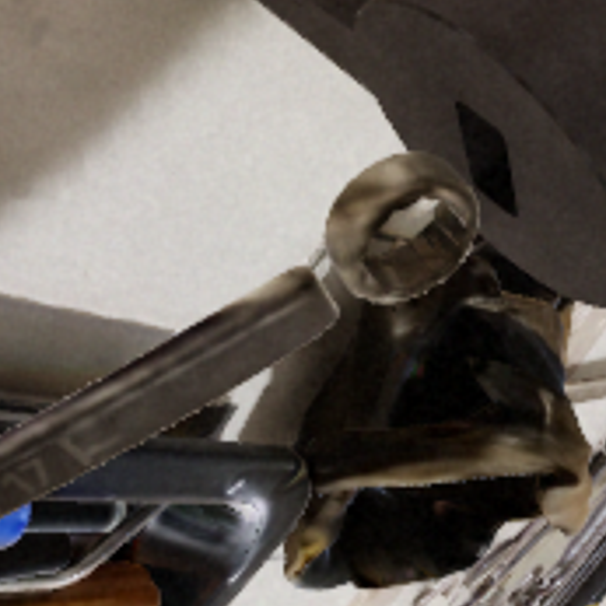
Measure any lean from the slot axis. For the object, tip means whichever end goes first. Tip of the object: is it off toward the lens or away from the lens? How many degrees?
Toward the lens, 8.1°
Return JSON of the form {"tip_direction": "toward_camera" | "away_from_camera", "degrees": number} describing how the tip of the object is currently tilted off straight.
{"tip_direction": "toward_camera", "degrees": 8.1}
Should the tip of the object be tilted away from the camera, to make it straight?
Yes
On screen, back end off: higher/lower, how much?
Higher, 10.1°
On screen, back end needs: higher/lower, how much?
Lower, 10.1°
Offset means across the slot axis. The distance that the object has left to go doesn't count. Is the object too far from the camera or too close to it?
Too close to the camera, by 5.5 mm.
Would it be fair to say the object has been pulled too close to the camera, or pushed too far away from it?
pulled
